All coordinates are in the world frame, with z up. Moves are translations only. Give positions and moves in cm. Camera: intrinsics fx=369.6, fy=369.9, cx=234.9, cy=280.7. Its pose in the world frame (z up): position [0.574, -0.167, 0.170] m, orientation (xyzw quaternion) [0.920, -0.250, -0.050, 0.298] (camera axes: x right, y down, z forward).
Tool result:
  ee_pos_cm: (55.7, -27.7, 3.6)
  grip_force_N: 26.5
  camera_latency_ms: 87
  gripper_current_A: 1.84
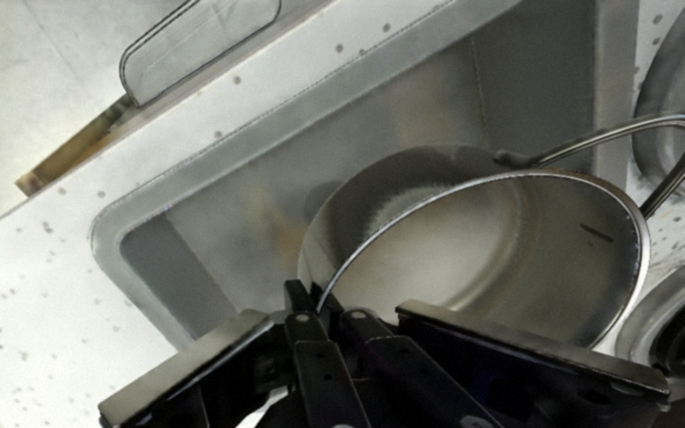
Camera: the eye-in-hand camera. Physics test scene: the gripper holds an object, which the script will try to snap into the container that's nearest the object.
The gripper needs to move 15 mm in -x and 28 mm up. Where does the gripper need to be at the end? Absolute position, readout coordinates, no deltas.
(54.2, -27.7, 6.4)
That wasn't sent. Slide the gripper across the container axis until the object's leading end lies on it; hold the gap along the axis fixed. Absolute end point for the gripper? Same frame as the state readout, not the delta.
(53.9, -27.2, 3.6)
